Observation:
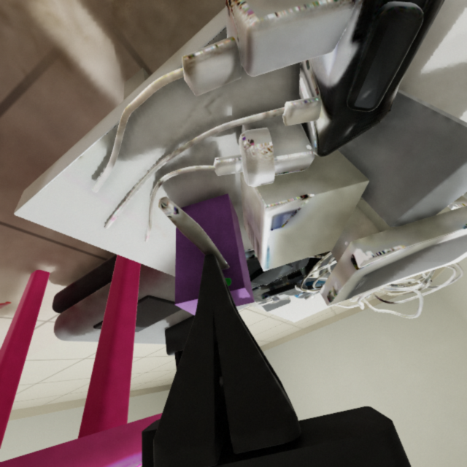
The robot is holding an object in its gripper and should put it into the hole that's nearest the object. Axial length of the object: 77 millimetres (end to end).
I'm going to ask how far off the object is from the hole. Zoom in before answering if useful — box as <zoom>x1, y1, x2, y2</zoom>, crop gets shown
<zoom>150, 230, 250, 330</zoom>
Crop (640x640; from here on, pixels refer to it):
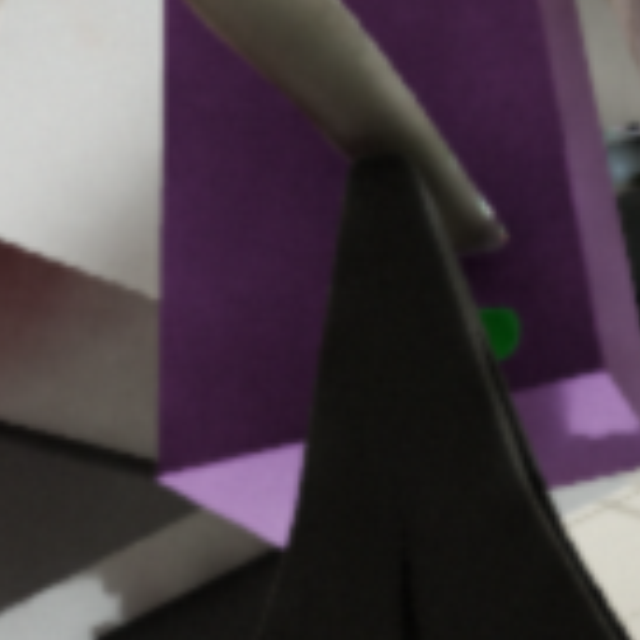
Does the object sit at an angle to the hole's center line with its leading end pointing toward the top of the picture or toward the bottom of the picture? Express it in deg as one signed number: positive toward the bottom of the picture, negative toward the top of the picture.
-4
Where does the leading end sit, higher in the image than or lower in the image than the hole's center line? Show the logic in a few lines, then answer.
Leading end at (473, 246), hole at (466, 339)
Gap along the axis ≈ 0.2 mm
Pushed straight in, it lands at (473, 246)
Its miss has a component of 92.0 px toward the top of the picture
Scale that way ≈ 9.21 px/mm
Offset = 92.0 / 9.21 = 10.0 mm
Final answer: Higher
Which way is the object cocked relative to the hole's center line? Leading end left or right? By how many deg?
0°
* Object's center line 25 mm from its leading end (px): (389, 154)
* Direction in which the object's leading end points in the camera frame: [0.26, 0.47, 0.85]
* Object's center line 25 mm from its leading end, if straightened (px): (390, 136)
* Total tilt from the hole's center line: 4°
